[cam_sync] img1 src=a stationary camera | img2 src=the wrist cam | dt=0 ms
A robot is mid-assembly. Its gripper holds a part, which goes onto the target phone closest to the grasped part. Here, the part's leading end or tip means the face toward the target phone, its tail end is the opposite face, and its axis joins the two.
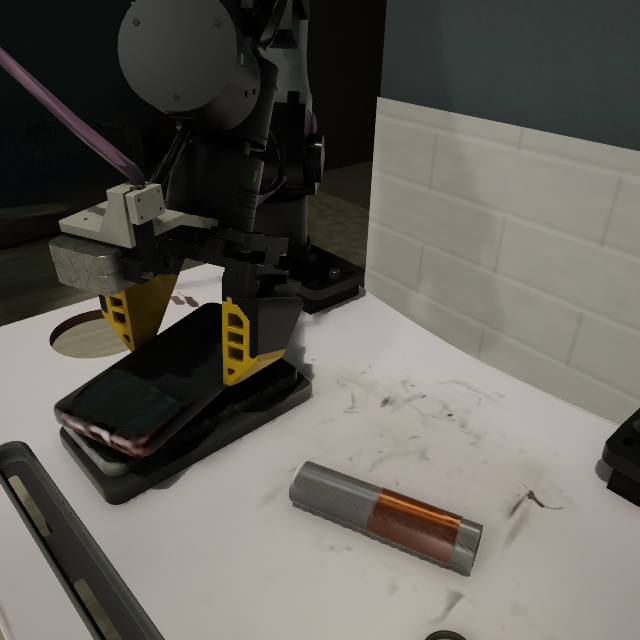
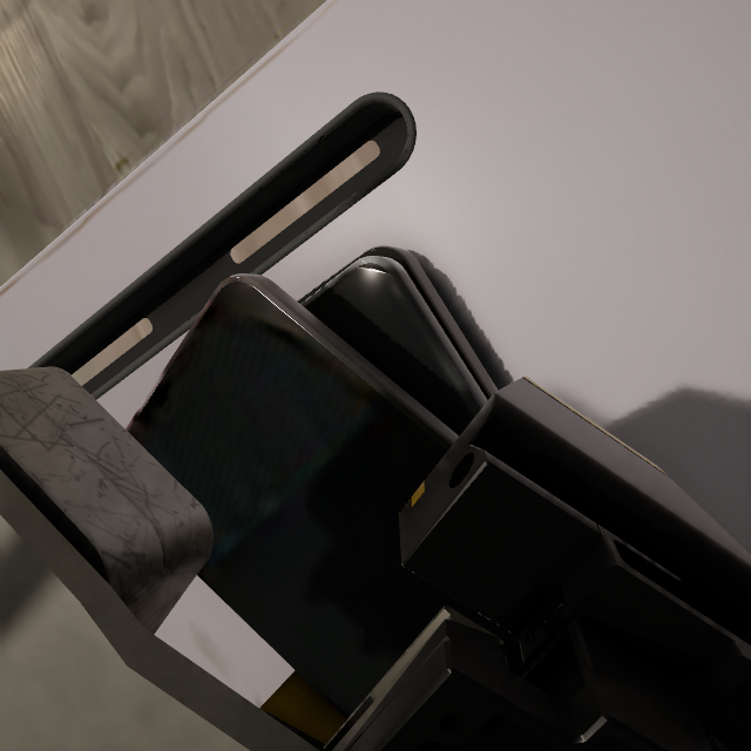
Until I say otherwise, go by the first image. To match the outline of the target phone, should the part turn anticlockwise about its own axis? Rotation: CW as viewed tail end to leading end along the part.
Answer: No
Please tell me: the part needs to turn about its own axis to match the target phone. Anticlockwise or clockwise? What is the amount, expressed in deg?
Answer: 19.1° clockwise
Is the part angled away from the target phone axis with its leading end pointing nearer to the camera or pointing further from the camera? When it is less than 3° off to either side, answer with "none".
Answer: none
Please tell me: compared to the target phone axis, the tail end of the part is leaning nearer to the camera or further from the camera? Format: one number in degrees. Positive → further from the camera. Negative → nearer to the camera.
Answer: +1.0
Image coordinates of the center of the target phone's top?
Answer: (186, 389)
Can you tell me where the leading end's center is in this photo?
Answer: (183, 372)
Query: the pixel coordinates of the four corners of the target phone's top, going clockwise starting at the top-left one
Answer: (56, 412), (242, 332), (301, 369), (107, 470)
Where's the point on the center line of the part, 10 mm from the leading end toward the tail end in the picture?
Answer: (181, 359)
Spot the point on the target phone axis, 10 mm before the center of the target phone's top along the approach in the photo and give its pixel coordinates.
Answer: (184, 378)
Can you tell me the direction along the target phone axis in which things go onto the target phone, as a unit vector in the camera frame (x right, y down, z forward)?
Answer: [-0.02, 0.86, 0.50]
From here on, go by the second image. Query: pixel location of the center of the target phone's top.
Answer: (423, 553)
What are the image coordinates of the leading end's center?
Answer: (402, 569)
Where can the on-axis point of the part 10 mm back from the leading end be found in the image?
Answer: (388, 583)
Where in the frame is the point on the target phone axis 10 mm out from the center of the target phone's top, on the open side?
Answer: (410, 565)
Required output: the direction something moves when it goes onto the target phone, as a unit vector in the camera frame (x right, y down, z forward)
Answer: [0.36, -0.10, 0.93]
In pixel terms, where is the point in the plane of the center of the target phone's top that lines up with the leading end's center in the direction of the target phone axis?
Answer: (421, 550)
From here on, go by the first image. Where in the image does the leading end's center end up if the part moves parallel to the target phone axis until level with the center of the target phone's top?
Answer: (185, 390)
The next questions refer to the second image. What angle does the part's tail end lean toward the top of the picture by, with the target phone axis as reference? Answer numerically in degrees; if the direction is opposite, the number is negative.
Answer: -0.1
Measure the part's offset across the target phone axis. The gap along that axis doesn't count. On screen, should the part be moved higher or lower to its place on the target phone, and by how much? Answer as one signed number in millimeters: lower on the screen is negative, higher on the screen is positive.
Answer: -0.6 mm
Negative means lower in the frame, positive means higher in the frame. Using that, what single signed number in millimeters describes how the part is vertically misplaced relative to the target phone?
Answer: +0.6 mm
